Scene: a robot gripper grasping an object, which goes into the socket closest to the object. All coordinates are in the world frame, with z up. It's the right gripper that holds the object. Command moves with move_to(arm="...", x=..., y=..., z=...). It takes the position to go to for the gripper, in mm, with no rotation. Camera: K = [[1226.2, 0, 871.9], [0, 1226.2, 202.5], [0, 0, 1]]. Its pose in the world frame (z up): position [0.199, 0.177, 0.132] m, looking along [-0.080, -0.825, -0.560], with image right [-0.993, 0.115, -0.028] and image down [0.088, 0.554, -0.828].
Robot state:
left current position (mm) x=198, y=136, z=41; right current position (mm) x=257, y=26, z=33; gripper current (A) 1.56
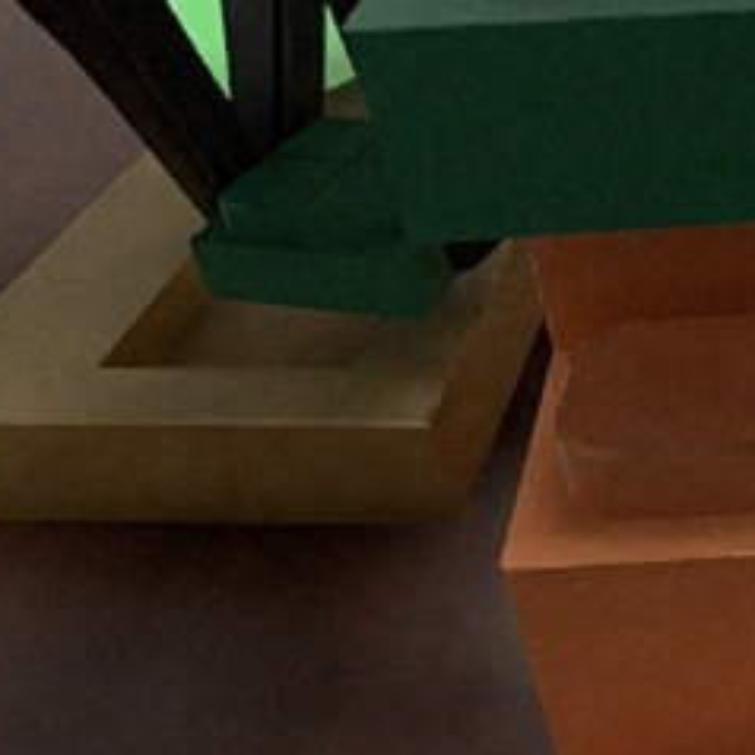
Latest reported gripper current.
1.56 A

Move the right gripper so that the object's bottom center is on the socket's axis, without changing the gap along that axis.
move_to(arm="right", x=275, y=19, z=33)
